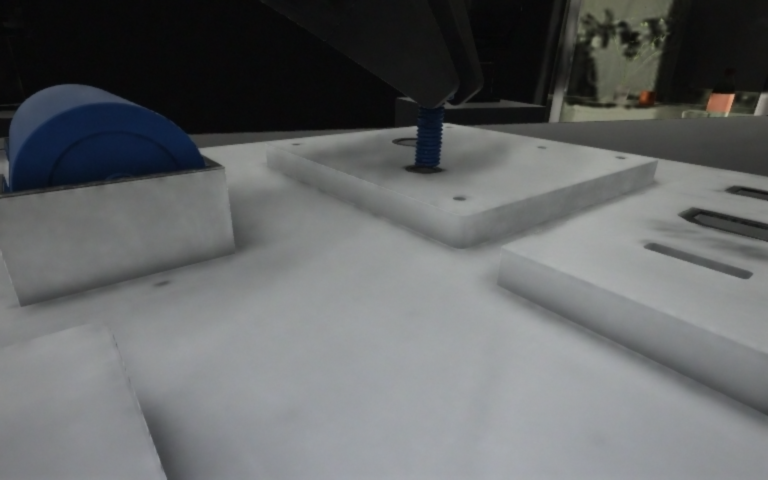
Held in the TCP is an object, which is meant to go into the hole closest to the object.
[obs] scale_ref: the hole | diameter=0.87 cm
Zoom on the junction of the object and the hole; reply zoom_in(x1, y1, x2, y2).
zoom_in(390, 90, 500, 200)
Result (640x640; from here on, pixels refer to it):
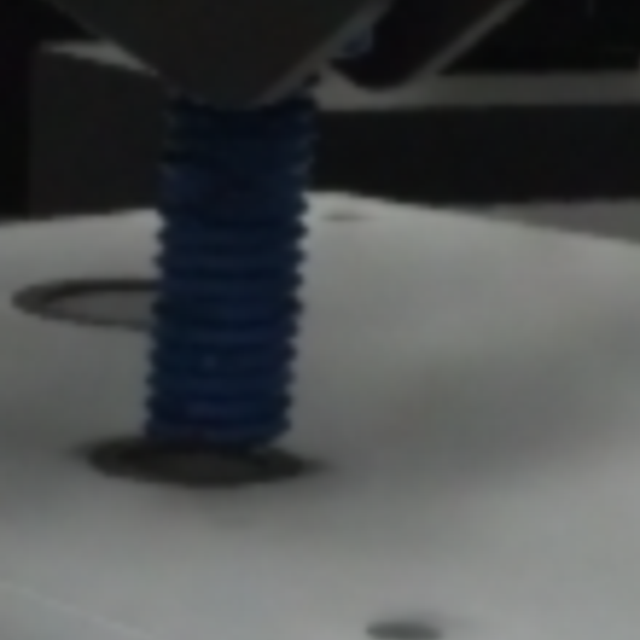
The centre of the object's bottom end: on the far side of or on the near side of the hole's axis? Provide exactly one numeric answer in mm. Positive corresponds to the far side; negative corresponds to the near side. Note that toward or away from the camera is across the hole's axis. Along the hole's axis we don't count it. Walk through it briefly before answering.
Lower end at (215, 432), hole at (193, 459)
Gap along the axis ≈ 2.5 mm
Pushed straight in, it lands at (213, 477)
Its miss has a component of 17.4 px to the near side
Scale that way ≈ 4.27 px/mm
Offset = 17.4 / 4.27 = 4.1 mm
So: -4.1
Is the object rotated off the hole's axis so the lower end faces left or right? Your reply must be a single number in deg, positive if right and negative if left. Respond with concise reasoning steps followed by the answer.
Lower end at (215, 432)
10 mm back along its center line: (230, 245)
If it were straight, that would be at (226, 245)
The difference has a component of 3.6 px right
At about 18.93 px/mm, that's 3.6 / 18.93 = 0.2 mm
Its top leans asin(0.2 / 10) = 1° that way, so its lower end points left
So: -1
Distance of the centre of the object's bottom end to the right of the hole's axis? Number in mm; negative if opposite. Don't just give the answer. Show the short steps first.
Lower end at (215, 432), hole at (193, 459)
Gap along the axis ≈ 2.5 mm
Pushed straight in, it lands at (213, 477)
Its miss has a component of 20.3 px right
Scale that way ≈ 18.01 px/mm
Offset = 20.3 / 18.01 = 1.1 mm
So: 1.1
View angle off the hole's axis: 77°
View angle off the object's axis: 78°
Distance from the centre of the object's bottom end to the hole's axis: 4.2 mm
